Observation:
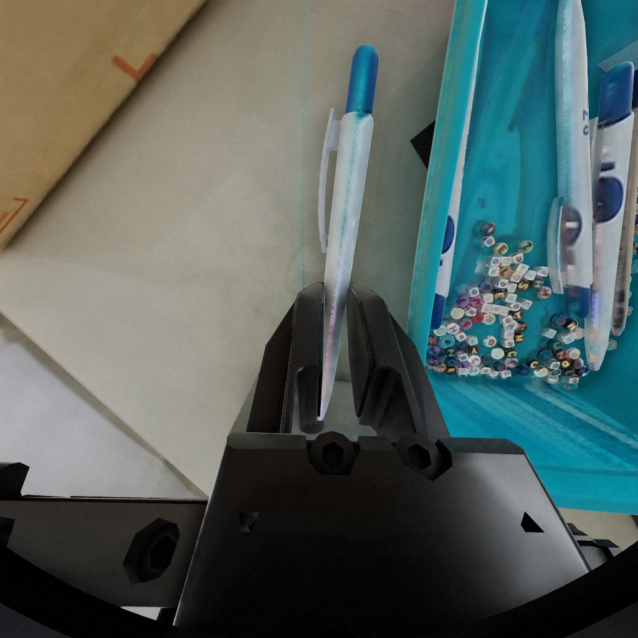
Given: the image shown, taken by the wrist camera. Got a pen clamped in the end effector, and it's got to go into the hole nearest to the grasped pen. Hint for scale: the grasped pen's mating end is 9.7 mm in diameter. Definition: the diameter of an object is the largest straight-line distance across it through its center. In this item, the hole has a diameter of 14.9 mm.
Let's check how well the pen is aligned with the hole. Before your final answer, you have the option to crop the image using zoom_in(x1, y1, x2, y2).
zoom_in(260, 350, 370, 460)
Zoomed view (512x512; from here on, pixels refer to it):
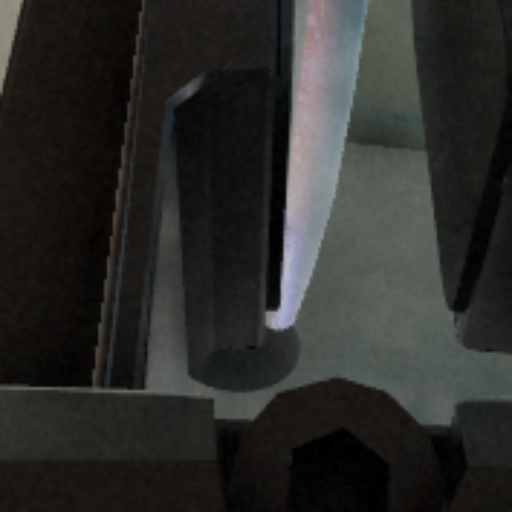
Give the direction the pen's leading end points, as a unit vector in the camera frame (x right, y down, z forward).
[-0.10, 0.95, 0.30]
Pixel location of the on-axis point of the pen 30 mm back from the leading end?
[308, 68]
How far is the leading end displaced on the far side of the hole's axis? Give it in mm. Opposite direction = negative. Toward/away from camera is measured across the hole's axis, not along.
-3.9
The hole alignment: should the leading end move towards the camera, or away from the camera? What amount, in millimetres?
Away, 3.9 mm
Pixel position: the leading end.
[276, 321]
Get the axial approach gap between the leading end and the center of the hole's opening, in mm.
6.7 mm
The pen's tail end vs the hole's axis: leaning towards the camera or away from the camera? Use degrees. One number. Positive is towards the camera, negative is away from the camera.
0
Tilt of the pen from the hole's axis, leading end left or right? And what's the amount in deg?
Right, 1°
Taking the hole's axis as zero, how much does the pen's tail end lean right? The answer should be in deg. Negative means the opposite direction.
-1
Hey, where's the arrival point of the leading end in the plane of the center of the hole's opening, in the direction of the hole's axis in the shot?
[269, 372]
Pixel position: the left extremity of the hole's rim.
[167, 330]
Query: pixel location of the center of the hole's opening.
[233, 341]
